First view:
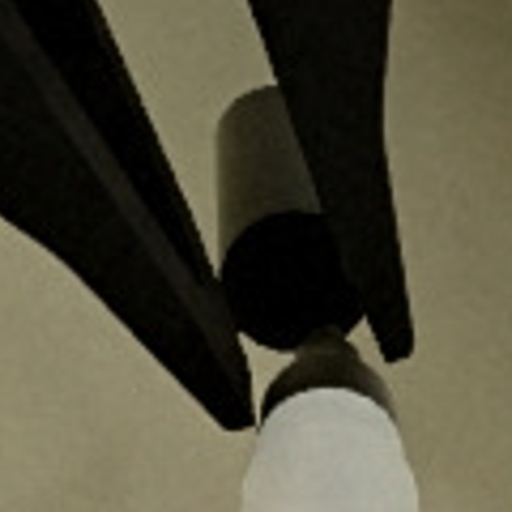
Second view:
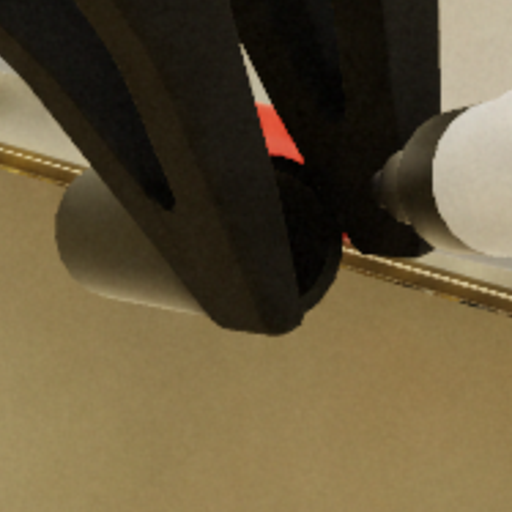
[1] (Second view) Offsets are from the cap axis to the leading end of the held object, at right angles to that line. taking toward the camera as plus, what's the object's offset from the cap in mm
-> -1 mm
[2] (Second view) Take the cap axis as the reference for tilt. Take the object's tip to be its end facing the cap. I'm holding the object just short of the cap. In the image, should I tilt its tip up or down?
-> Up
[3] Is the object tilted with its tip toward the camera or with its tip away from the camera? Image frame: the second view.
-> It's tilted 5° with its tip away from the camera.
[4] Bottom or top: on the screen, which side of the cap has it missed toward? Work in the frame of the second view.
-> top
